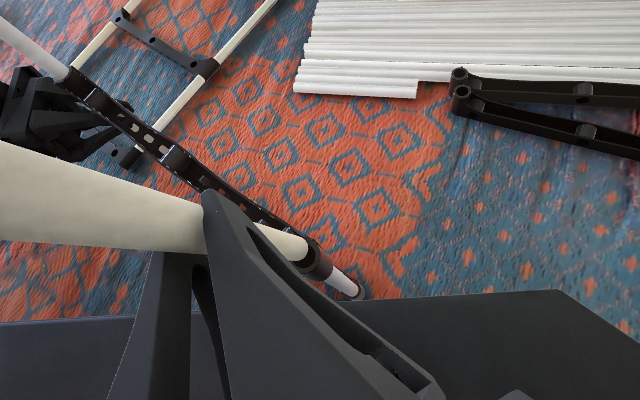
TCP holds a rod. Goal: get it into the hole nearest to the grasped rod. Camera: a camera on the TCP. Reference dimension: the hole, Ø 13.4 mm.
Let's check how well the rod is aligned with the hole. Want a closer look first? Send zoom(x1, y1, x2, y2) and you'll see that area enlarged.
zoom(240, 200, 340, 300)
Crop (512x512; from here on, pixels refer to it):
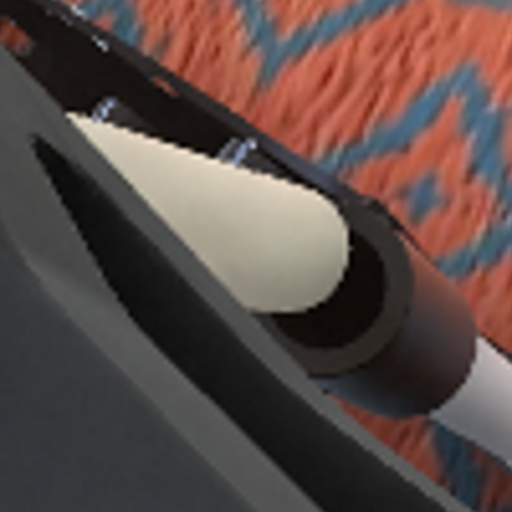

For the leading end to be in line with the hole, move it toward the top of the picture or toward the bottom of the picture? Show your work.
Leading end at [288, 248], hole at [326, 287]
Gap along the axis ≈ 4.8 mm
Pushed straight in, it lands at [301, 258]
Its miss has a component of 30.6 px toward the top of the picture
Scale that way ≈ 9.06 px/mm
Offset = 30.6 / 9.06 = 3.4 mm
So: Down

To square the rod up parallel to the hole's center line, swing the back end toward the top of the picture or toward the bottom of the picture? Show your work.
Leading end at [288, 248]
20 mm back along its center line: [229, 237]
If it were straight, that would be at [225, 203]
The difference has a component of 33.7 px toward the bottom of the picture
At about 10.15 px/mm, that's 33.7 / 10.15 = 3.3 mm
Its back end leans asin(3.3 / 20) = 9° that way, so its leading end points toward the top of the picture
So: Up

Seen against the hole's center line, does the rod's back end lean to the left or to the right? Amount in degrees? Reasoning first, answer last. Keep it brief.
Leading end at [288, 248]
20 mm back along its center line: [229, 237]
If it were straight, that would be at [225, 203]
The difference has a component of 4.2 px to the right
At about 9.83 px/mm, that's 4.2 / 9.83 = 0.4 mm
Its back end leans asin(0.4 / 20) = 1° that way, so its leading end points to the left
So: Right, 1°

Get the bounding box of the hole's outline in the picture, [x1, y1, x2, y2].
[267, 226, 387, 350]

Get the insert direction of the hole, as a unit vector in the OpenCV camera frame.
[0.24, 0.35, 0.90]

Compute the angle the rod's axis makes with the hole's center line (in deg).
10°
